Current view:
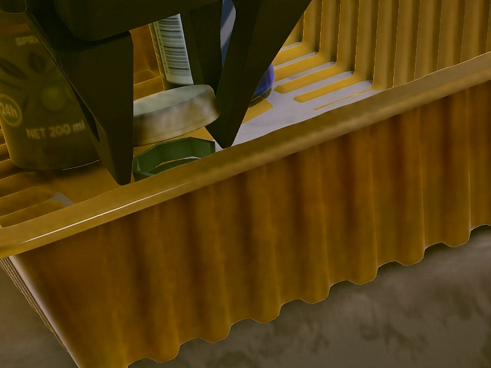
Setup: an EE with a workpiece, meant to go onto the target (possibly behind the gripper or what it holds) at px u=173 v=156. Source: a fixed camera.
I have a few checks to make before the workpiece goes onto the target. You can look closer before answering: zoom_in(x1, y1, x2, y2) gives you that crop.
zoom_in(70, 20, 260, 210)
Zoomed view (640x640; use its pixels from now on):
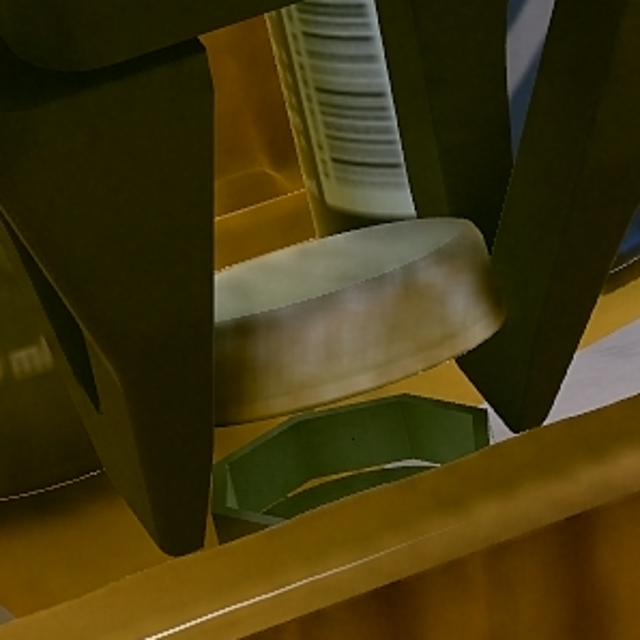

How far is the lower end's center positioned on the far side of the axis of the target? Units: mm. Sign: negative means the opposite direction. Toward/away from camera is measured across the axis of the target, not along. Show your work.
Lower end at (333, 369), target at (350, 458)
Gap along the axis ≈ 9.7 mm
Pushed straight on, it lands at (356, 466)
Its miss has a component of 9.6 px nearer to the camera
Scale that way ≈ 4.29 px/mm
Offset = 9.6 / 4.29 = 2.2 mm
So: -2.2

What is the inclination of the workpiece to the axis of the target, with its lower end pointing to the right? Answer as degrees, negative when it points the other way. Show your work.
Lower end at (333, 369)
10 mm back along its center line: (301, 262)
If it were straight, that would be at (308, 266)
The difference has a component of 6.6 px to the left
At about 11.33 px/mm, that's 6.6 / 11.33 = 0.6 mm
Its rear end leans asin(0.6 / 10) = 3° that way, so its lower end points to the right
So: 3

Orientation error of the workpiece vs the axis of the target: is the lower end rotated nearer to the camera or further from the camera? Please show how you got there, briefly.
If it were straight, the workpiece would be seen about 68° from end-on
It's seen about 80° from end-on
Its rear end leans 80 - 68 = 12° further from the camera, so its lower end points nearer to the camera
So: nearer
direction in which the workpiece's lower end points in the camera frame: [0.28, 0.94, 0.22]
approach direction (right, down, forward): [0.20, 0.89, 0.41]
